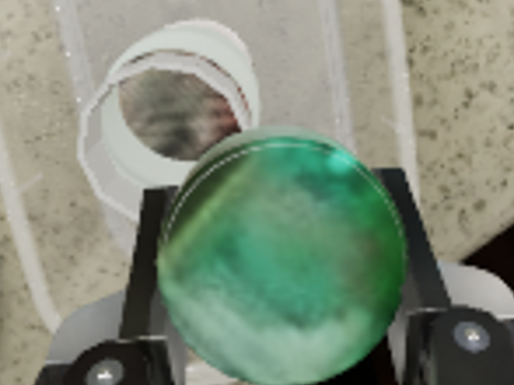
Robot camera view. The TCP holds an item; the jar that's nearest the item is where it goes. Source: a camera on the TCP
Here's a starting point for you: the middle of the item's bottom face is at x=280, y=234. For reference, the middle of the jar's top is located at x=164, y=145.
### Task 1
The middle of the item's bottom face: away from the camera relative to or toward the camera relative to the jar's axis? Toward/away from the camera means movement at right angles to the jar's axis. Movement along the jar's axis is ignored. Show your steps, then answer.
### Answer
Leading end at x=280, y=234, jar at x=164, y=145
Gap along the axis ≈ 19.0 mm
Pushed straight on, it lands at x=276, y=198
Its miss has a component of 37.3 px away from the camera
Scale that way ≈ 4.45 px/mm
Offset = 37.3 / 4.45 = 8.4 mm
Answer: away
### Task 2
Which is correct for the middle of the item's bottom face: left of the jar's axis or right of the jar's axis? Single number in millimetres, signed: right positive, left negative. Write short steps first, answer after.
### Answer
Leading end at x=280, y=234, jar at x=164, y=145
Gap along the axis ≈ 19.0 mm
Pushed straight on, it lands at x=276, y=198
Its miss has a component of 118.9 px right
Scale that way ≈ 4.69 px/mm
Offset = 118.9 / 4.69 = 25.4 mm
Answer: 25.4
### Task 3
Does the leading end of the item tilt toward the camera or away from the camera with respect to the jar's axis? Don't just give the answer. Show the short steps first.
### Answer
Leading end at x=280, y=234
10 mm back along its center line: x=282, y=251
If it were straight, that would be at x=283, y=259
The difference has a component of 7.2 px toward the camera
At about 5.42 px/mm, that's 7.2 / 5.42 = 1.3 mm
Its tail end leans asin(1.3 / 10) = 7° that way, so its leading end points away from the camera
Answer: away
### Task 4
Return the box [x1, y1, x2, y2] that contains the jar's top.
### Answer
[76, 61, 249, 225]
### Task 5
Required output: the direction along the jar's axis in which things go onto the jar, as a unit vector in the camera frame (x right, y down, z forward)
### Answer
[-0.09, -0.22, 0.97]
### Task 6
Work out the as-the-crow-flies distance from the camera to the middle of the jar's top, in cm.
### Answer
13.1 cm
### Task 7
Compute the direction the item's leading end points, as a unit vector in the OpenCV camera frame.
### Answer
[-0.08, -0.08, 0.99]
